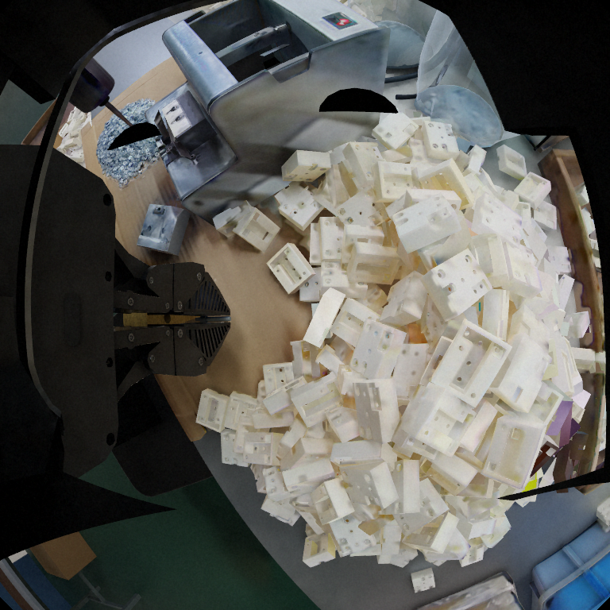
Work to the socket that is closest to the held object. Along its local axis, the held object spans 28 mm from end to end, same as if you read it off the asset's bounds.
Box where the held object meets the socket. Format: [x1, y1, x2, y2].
[150, 260, 260, 370]
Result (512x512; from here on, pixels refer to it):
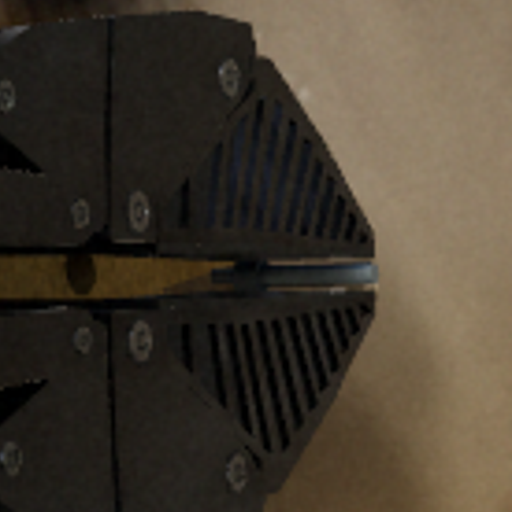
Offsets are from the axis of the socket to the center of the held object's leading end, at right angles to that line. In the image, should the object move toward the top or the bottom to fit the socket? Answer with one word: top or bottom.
top
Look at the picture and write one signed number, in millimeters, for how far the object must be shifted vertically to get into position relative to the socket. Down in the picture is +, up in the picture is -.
-4 mm
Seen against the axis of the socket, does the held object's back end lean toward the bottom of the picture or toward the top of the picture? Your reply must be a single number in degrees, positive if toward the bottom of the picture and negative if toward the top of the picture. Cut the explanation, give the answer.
6
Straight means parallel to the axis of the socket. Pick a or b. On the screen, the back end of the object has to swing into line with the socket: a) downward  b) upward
b
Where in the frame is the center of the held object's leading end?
(214, 275)
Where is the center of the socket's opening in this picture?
(80, 269)
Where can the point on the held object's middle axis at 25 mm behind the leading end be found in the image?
(356, 275)
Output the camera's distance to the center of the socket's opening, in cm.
23.3 cm
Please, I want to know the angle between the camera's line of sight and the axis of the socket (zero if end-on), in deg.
55°
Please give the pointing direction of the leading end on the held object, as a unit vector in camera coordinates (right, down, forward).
[-0.99, 0.02, 0.13]
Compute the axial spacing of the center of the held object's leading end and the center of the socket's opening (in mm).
25 mm
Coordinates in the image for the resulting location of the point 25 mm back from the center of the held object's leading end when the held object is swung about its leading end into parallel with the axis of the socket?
(354, 257)
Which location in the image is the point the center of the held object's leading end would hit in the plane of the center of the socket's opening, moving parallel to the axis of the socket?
(88, 292)
